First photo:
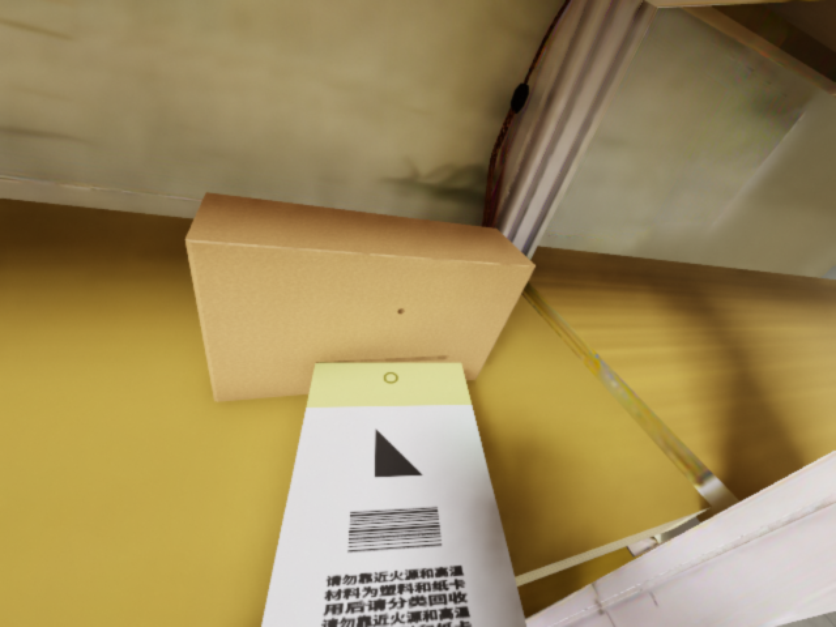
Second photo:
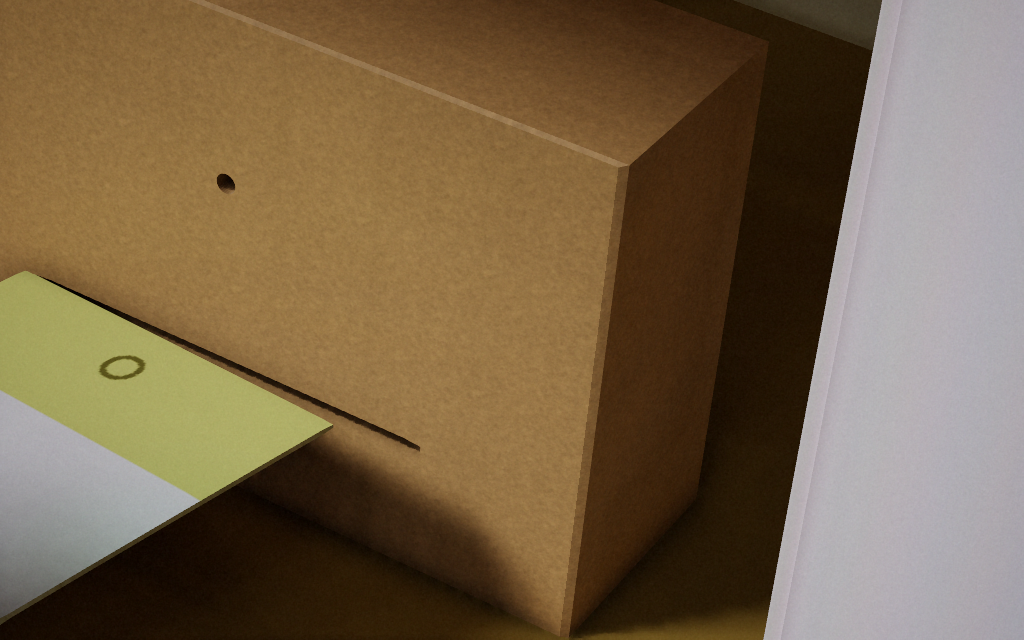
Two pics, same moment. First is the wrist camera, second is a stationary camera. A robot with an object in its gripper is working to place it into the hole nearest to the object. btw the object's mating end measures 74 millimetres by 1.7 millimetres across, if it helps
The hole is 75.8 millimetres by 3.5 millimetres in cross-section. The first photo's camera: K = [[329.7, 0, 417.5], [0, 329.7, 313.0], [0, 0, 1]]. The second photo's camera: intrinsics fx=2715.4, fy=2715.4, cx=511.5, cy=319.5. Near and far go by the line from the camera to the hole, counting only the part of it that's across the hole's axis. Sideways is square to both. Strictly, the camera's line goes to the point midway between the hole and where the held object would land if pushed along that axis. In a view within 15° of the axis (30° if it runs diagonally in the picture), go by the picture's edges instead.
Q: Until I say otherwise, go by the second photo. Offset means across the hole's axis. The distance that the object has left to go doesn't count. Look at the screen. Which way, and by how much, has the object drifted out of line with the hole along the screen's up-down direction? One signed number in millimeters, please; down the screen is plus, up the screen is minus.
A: -7 mm
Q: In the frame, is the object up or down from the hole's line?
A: It's up from the line in the frame.
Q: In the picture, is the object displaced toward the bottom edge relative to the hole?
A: No
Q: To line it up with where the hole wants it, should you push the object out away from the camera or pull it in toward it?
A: Push out
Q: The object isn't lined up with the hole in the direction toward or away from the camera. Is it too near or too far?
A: Too near
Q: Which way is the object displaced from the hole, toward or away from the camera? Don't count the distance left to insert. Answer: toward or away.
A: toward
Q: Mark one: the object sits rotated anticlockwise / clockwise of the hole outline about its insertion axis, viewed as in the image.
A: anticlockwise
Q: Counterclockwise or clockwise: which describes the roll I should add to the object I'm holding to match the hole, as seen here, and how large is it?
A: Clockwise, 9°.
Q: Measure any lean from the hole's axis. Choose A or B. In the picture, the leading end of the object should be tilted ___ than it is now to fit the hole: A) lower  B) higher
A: B
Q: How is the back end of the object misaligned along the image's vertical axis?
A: Tilted up
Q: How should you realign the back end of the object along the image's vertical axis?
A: Tilt it down
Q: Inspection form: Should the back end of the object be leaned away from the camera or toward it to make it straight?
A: The back end should be leaned 10° toward the camera.
